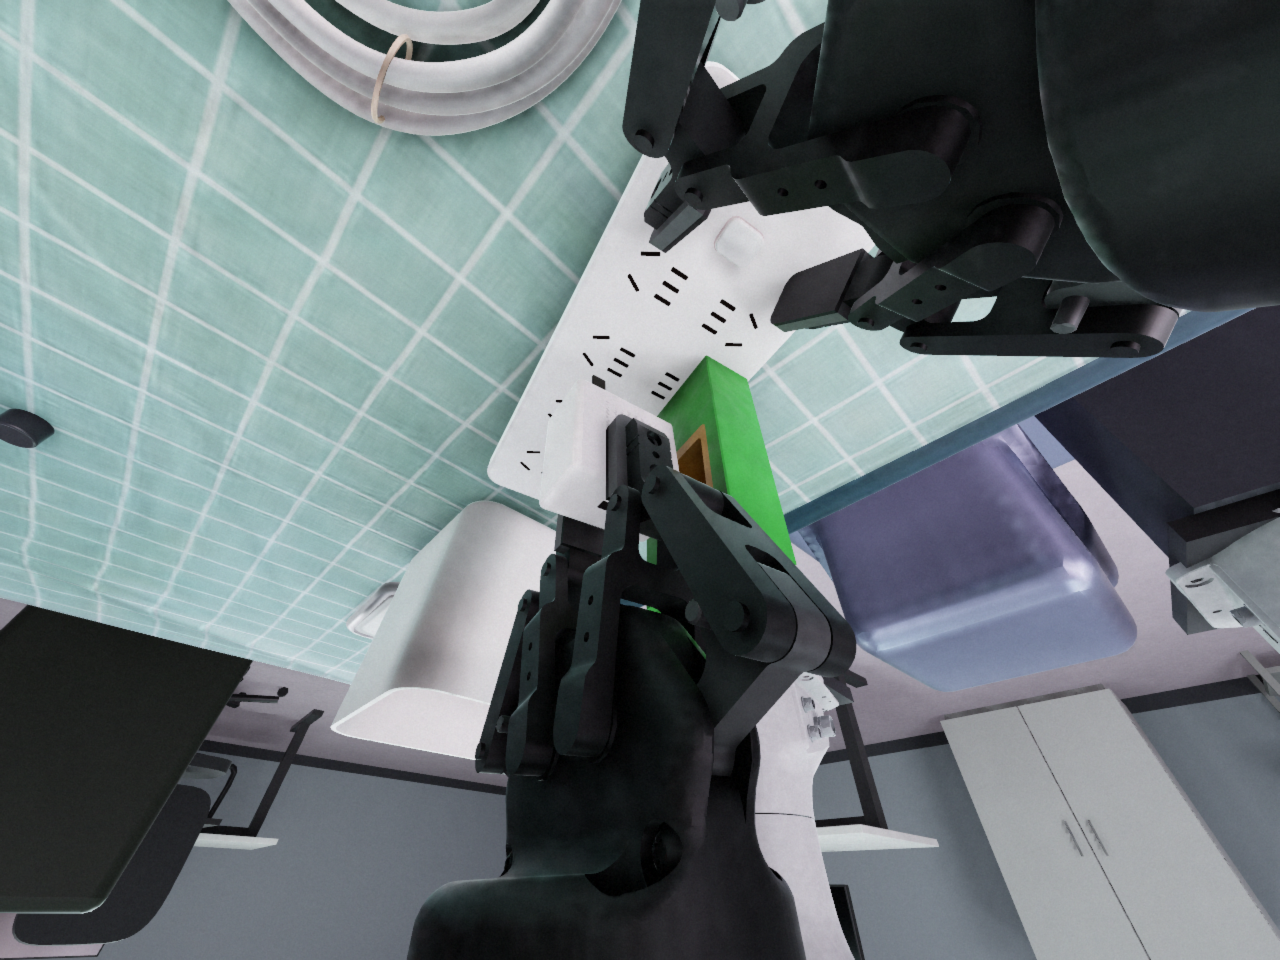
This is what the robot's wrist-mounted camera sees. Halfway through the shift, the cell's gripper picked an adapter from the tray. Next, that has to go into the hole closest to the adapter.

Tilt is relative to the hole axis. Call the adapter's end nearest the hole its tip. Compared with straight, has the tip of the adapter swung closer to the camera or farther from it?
farther

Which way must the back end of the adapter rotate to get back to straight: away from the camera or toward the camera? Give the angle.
Away from the camera, 7°

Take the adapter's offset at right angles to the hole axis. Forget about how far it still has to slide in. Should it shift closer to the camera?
Yes

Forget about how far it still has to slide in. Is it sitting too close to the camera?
No

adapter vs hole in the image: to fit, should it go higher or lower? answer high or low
low

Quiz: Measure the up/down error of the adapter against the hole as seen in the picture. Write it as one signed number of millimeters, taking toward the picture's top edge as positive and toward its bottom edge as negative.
+3.3 mm
